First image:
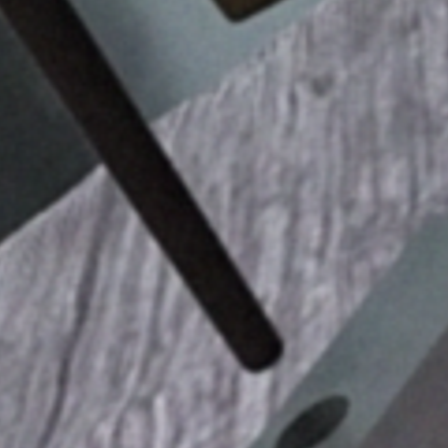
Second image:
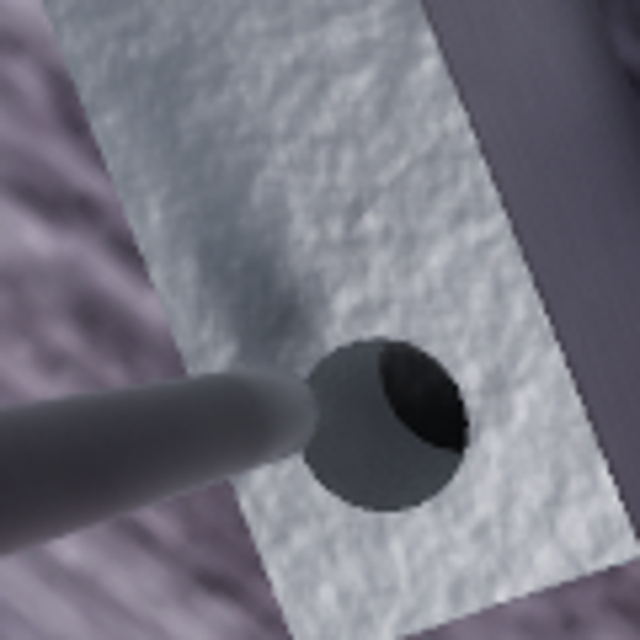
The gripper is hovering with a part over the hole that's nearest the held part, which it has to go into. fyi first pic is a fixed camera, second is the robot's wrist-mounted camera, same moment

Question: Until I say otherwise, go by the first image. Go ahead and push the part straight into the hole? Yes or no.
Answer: No. Tilt the part's back end 5° left, pivoting on its leading end. Shift the part 3 mm towards the camera. Then guide it straight in.

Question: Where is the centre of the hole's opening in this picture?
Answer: (311, 427)

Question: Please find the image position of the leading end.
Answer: (268, 362)

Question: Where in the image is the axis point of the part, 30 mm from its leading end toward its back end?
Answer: (45, 22)

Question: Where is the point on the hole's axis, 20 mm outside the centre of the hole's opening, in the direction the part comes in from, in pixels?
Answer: (151, 223)

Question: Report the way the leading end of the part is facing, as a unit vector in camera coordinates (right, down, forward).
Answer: [0.54, 0.75, 0.39]

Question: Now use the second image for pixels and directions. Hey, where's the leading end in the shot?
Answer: (275, 411)

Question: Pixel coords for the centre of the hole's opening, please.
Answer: (381, 425)

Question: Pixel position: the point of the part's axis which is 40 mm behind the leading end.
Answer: (3, 480)

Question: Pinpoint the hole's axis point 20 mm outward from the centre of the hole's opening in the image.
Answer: (269, 502)

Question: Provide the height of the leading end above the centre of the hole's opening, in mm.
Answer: 5 mm

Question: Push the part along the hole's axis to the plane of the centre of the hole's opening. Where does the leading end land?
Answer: (303, 393)

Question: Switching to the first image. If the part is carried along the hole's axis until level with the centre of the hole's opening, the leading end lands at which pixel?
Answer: (305, 410)

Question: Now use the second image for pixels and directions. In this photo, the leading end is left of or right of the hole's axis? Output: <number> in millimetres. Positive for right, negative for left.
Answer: -3

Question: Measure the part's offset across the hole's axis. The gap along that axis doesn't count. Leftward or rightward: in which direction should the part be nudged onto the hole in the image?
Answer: Rightward
